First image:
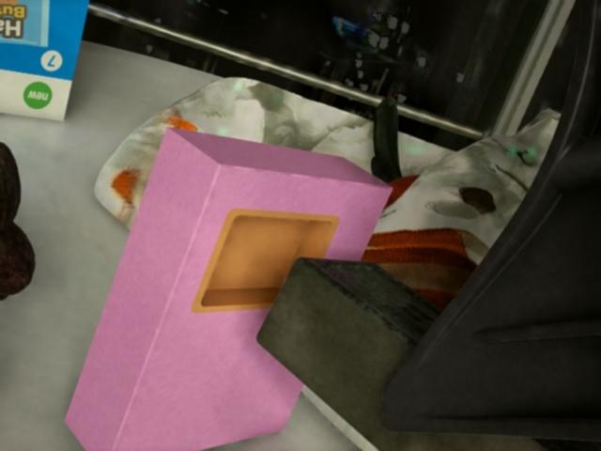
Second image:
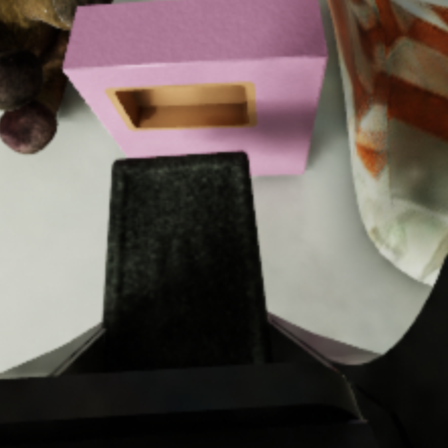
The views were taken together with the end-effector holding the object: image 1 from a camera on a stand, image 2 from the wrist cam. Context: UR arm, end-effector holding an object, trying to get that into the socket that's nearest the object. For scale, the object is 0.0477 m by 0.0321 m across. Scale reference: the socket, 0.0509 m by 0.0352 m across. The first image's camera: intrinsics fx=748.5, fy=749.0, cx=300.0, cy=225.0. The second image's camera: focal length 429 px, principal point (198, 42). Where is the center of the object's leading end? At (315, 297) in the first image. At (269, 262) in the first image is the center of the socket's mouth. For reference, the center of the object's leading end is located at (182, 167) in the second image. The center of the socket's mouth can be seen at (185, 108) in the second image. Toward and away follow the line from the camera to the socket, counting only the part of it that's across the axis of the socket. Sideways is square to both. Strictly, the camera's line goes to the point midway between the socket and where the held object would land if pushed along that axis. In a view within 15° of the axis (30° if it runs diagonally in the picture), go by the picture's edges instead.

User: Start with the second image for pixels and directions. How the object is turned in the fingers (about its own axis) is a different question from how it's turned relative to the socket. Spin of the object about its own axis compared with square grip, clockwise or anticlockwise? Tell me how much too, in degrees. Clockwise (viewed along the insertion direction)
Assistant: 4° anticlockwise
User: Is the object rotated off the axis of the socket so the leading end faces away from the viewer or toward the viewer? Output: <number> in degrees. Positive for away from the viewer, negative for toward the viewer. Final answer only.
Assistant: -1
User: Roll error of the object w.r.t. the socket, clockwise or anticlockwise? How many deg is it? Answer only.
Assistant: 5° clockwise
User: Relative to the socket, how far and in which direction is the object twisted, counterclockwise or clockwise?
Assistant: It's twisted 5° clockwise.
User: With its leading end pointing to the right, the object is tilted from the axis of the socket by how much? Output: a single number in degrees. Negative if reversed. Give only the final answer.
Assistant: -4
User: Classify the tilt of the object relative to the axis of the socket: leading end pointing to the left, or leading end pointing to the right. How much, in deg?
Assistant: 4° left
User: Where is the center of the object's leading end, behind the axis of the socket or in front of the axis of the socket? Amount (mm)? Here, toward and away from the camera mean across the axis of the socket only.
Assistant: 0.2 mm in front
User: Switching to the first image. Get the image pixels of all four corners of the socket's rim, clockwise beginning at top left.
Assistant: (234, 214), (333, 221), (299, 301), (198, 307)
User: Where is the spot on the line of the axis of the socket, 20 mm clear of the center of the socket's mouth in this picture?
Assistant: (306, 291)
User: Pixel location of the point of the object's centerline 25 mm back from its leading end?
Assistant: (370, 340)
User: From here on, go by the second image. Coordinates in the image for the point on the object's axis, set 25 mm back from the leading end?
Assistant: (185, 239)
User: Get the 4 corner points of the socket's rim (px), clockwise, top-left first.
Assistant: (112, 90), (245, 84), (249, 124), (135, 128)
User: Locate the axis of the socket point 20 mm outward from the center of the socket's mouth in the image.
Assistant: (183, 156)
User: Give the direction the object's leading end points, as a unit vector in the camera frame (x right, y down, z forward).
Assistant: [-0.05, -0.82, 0.56]
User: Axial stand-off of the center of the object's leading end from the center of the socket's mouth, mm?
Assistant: 24.6 mm
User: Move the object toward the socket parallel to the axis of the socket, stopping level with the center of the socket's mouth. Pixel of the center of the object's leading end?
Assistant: (185, 108)
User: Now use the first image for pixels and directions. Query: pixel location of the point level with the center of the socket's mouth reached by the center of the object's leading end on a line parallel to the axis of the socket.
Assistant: (270, 261)
